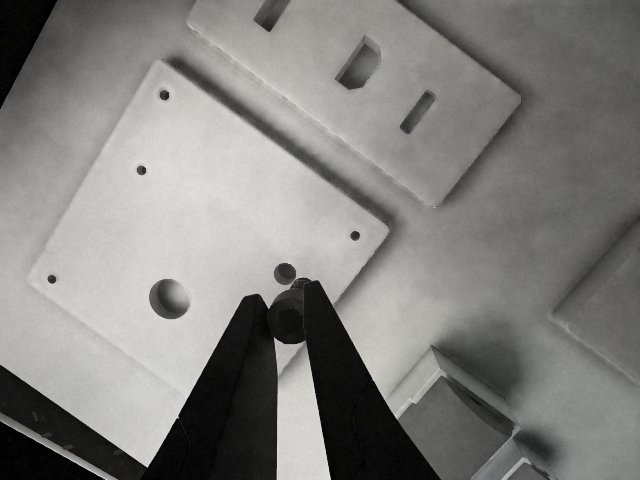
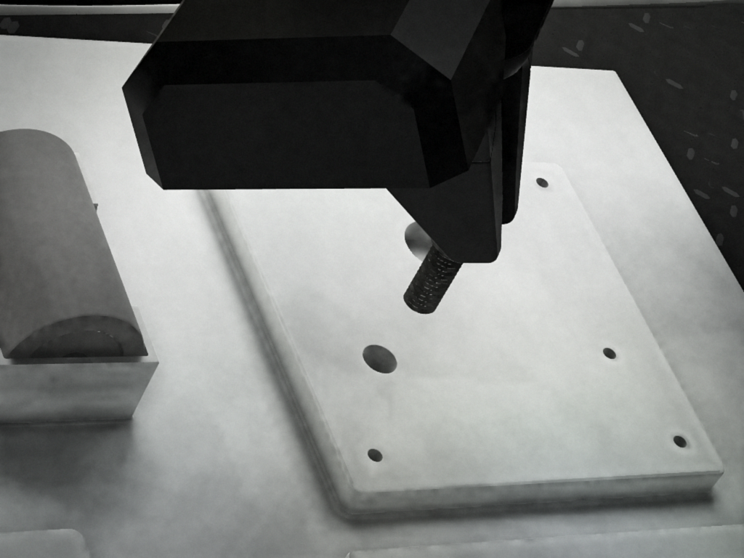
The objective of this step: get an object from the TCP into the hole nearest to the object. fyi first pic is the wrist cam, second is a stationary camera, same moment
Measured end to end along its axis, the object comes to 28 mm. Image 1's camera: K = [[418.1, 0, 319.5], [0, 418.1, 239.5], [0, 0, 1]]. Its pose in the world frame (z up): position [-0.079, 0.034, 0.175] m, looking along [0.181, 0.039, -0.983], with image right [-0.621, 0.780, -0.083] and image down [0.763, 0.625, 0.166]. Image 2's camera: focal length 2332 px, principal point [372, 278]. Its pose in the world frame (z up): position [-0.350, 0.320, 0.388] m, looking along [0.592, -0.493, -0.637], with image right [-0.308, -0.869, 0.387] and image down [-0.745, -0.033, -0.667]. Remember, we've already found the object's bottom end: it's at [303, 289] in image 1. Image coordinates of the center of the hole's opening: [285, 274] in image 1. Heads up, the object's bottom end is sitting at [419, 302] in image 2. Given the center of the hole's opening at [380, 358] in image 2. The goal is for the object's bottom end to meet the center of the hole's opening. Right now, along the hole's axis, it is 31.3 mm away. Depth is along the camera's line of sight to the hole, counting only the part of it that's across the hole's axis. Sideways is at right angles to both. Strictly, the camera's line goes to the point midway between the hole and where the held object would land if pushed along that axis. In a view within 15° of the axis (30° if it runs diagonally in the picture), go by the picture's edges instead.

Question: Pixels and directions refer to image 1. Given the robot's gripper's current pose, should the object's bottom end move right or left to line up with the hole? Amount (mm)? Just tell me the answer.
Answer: 8.4 mm left

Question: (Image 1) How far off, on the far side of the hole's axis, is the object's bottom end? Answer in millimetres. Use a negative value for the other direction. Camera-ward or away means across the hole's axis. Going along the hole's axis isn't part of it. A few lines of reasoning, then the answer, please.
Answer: Image 1: leading end at [303, 289], hole at [285, 274]
Image 2: leading end at [419, 302], hole at [380, 358]
Let g be the gap along the axis, d the offset away from image 1's camera, and s the offset to the right in image 1
s ≈ 8.4 mm
In image 1 it looks 0.8 mm out along the axis: 0.29 g + 0.95 d - 0.08 s = 0.8
In image 2 it looks 15.9 mm out along the axis: 0.75 g + 0.41 d - 0.51 s = 15.9
Solving: g = 31.3 mm, d = -8.0 mm
So: -8.0

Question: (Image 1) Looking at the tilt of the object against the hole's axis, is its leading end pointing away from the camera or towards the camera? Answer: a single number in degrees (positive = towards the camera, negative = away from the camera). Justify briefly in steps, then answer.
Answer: Leading end at [303, 289]
20 mm back along its center line: [295, 310]
If it were straight, that would be at [294, 309]
The difference has a component of 0.5 px away from the camera
At about 3.46 px/mm, that's 0.5 / 3.46 = 0.1 mm
Its back end leans asin(0.1 / 20) = 0° that way
So: 0
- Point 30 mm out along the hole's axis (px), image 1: [269, 296]
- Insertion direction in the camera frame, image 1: [0.08, -0.17, 0.98]
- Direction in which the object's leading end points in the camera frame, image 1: [0.08, -0.18, 0.98]
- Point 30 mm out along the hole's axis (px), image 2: [429, 276]
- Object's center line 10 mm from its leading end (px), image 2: [436, 273]
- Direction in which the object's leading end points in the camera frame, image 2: [-0.38, 0.67, 0.64]
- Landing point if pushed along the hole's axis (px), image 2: [367, 388]
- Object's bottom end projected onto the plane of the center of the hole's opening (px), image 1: [313, 267]
